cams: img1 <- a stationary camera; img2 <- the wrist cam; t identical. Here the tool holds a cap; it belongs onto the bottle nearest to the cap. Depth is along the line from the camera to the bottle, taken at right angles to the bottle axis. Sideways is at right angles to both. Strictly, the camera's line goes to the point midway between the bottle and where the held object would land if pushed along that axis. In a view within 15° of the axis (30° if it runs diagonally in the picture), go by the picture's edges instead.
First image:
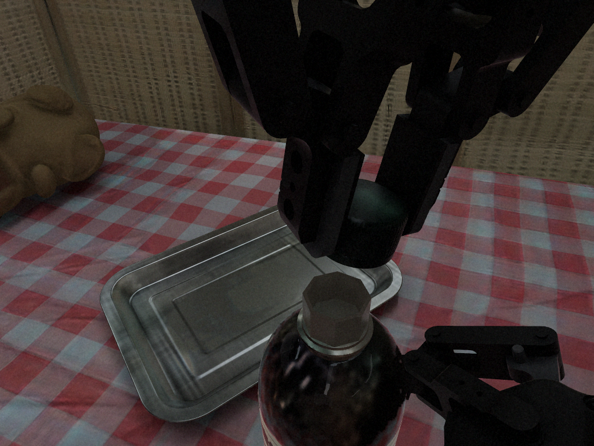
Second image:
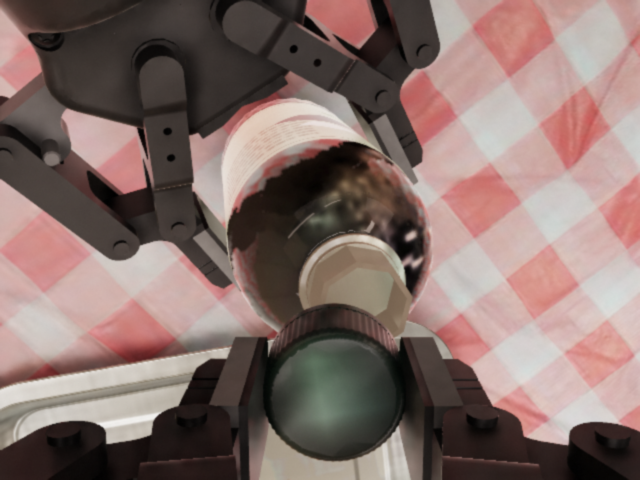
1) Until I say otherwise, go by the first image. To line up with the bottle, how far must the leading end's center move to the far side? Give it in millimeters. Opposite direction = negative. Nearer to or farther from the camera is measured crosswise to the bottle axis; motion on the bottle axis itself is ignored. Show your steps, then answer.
The first image: leading end at (352, 240), bottle at (336, 295)
The second image: leading end at (334, 365), bottle at (364, 308)
Let g be the gap along the axis, d the offset away from the first image's camera, and s the offset to the right in the first image
s ≈ 4.4 mm
In the first image it looks 19.5 mm out along the axis: 0.68 g + 0.73 d - 0.02 s = 19.5
In the second image it looks -12.2 mm across the axis (right is positive): -0.9 d - 0.44 s = -12.2
Solving: g = 16.6 mm, d = 11.4 mm
=> -11.4
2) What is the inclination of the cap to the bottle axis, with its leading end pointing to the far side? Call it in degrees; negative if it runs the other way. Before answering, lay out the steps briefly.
If it were straight, the cap would be seen about 51° from end-on
It's seen about 53° from end-on
Its tail end leans 53 - 51 = 2° to the far side, so its leading end points to the near side
=> -2
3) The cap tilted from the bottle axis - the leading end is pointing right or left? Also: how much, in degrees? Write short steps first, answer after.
Leading end at (352, 240)
10 mm back along its center line: (359, 217)
If it were straight, that would be at (354, 217)
The difference has a component of 5.1 px right
At about 2.98 px/mm, that's 5.1 / 2.98 = 1.7 mm
Its tail end leans asin(1.7 / 10) = 10° that way, so its leading end points left
=> 10° left
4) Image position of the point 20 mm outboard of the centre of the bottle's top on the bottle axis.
(338, 252)
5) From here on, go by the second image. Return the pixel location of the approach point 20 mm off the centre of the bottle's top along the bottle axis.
(383, 343)
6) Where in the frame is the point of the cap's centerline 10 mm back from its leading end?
(334, 384)
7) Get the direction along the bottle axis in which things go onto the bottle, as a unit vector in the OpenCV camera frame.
[-0.15, -0.29, 0.94]
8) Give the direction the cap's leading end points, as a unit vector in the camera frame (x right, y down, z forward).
[0.01, -0.22, 0.98]
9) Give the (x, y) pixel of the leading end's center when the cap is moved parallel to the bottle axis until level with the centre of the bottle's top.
(323, 335)
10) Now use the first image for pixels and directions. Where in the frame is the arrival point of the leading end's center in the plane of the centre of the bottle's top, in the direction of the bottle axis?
(350, 273)
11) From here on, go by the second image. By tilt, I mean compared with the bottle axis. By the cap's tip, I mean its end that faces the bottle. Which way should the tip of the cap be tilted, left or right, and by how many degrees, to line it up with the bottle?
Left, 7 degrees
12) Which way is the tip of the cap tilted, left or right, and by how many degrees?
Right, 7 degrees
